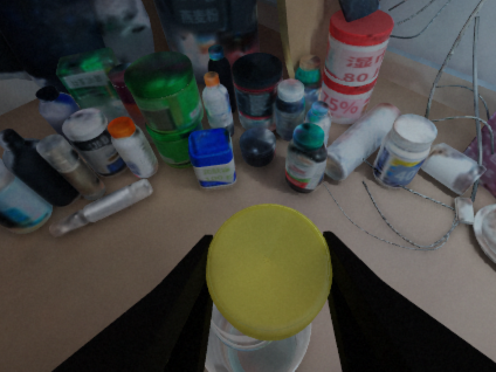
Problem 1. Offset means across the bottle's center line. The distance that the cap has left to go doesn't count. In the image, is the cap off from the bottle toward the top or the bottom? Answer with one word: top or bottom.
bottom

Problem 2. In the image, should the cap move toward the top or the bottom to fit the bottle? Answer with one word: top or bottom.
top

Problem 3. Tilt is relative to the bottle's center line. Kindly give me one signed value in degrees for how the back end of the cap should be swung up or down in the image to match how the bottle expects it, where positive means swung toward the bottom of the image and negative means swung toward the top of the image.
-3°

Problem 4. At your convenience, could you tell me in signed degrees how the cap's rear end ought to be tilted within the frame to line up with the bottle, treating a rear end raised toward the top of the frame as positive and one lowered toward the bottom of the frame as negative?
+3°

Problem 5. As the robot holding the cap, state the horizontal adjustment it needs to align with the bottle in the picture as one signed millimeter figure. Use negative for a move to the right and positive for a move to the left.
+12 mm

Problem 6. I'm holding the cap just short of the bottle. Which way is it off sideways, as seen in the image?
Right.
